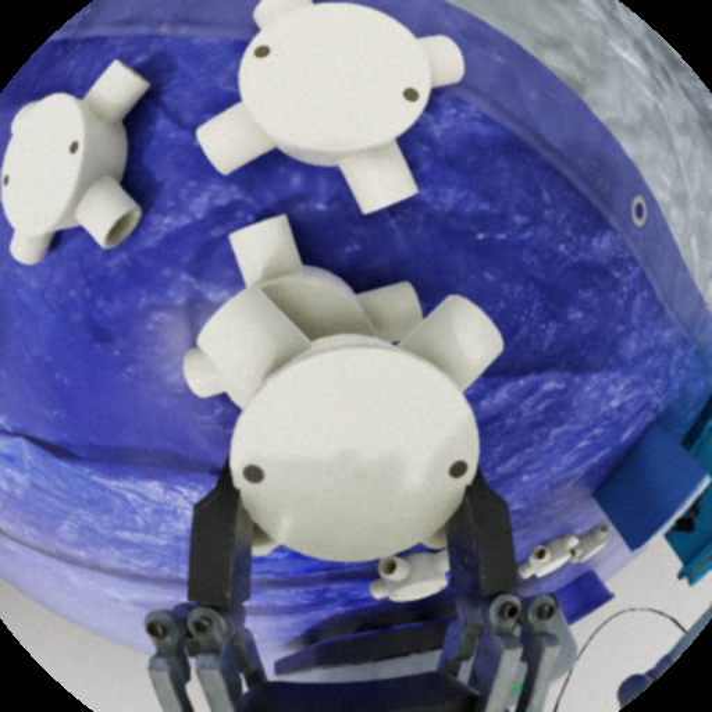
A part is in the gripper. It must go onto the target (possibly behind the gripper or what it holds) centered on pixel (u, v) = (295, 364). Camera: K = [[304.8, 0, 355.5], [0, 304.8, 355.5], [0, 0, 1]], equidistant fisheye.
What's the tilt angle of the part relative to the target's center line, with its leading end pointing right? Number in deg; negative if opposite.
1
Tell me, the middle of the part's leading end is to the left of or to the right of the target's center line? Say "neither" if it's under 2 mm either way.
Right
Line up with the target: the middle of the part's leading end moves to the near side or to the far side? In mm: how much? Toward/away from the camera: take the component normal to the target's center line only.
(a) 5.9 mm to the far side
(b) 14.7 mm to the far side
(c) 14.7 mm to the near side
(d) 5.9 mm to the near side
c
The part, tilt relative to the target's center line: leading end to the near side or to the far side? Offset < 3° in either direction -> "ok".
Far side
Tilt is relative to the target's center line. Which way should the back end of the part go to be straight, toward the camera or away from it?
Away from the camera, by 18°.
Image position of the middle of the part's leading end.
(348, 424)
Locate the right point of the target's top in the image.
(380, 361)
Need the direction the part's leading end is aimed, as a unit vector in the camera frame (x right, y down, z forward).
[-0.10, -0.16, 0.98]
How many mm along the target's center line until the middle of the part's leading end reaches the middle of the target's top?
19.3 mm
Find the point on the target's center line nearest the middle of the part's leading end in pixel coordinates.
(292, 392)
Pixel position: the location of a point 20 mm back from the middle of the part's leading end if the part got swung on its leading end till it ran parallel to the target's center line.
(354, 464)
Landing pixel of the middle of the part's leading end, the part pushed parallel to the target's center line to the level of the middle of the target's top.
(343, 394)
